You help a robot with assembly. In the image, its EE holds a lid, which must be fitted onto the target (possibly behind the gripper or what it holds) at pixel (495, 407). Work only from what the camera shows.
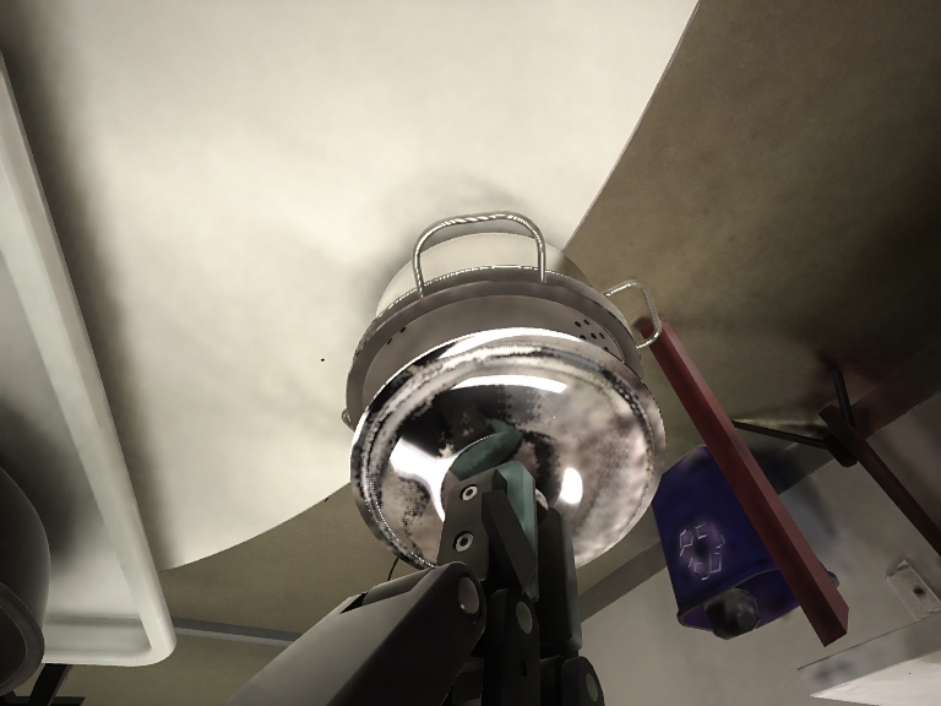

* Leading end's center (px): [509, 472]
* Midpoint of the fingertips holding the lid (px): [515, 502]
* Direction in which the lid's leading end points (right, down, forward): [-0.06, -0.42, 0.91]
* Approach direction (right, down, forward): [-0.06, -0.64, 0.77]
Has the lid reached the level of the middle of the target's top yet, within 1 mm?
No
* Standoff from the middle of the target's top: 23.6 mm
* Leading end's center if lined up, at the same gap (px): [503, 464]
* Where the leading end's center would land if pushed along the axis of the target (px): [501, 416]
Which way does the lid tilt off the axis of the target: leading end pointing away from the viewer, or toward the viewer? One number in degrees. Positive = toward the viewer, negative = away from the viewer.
-15
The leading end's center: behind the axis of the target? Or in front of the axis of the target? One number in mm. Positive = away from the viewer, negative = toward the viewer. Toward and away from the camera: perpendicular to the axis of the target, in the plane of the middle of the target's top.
4.7
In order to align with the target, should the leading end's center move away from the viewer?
No
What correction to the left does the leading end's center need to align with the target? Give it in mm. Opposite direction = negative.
1.4
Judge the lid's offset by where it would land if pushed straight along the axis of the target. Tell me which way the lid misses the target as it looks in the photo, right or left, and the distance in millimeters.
Right, 1.4 millimeters
